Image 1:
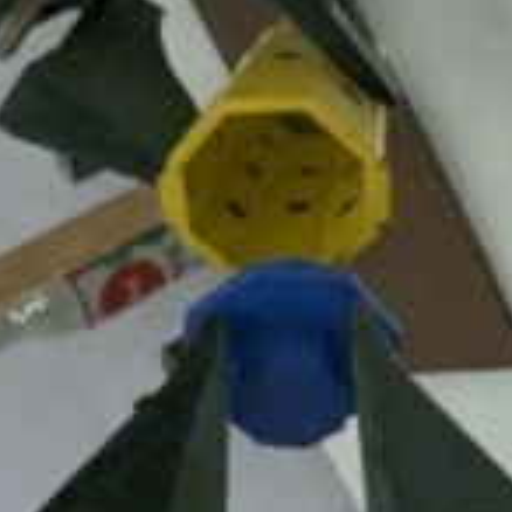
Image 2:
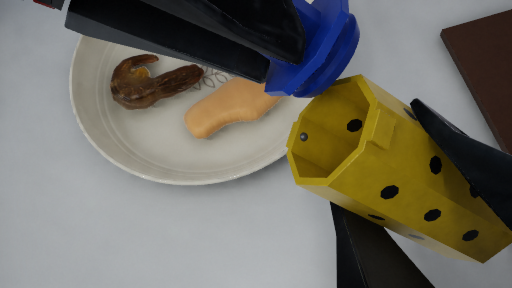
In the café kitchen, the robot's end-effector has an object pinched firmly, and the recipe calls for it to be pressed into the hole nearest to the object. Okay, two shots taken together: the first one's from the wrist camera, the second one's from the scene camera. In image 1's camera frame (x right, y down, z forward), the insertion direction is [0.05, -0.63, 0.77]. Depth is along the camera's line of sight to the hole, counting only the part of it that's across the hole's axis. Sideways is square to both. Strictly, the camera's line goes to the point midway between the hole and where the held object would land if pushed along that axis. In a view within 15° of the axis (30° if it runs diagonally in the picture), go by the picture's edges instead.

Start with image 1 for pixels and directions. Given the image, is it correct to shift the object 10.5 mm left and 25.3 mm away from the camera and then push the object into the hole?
Not yet. That move goes the wrong way. Swing the object's rear end 9° left and 4° toward the camera, pivoting on its leading end. Shift the object 10.5 mm left and 25.3 mm toward the camera. Then guide it straight in.
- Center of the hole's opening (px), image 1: (273, 197)
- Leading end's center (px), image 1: (288, 318)
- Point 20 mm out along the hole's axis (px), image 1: (258, 239)
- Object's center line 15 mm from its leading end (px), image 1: (289, 362)
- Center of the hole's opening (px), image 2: (327, 130)
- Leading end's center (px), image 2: (329, 61)
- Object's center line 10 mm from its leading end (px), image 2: (310, 47)
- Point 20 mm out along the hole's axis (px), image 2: (288, 107)
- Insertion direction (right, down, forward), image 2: [0.79, 0.40, 0.47]
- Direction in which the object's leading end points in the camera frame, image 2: [0.81, 0.49, 0.33]
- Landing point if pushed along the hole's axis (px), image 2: (342, 69)
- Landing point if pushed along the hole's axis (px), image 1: (292, 301)
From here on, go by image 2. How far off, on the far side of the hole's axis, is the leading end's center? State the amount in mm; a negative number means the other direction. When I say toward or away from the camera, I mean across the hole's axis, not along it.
14.4
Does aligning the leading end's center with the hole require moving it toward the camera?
Yes
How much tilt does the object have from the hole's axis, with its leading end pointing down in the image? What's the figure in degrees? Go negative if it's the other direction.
2
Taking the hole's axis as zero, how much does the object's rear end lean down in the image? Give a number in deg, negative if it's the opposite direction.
-2
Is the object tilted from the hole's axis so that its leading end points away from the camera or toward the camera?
Toward
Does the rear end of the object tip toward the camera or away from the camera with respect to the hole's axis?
Away
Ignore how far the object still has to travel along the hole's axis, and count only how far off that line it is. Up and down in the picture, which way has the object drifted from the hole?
Up
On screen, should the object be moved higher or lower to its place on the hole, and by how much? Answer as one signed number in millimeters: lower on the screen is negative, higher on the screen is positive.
-23.3 mm
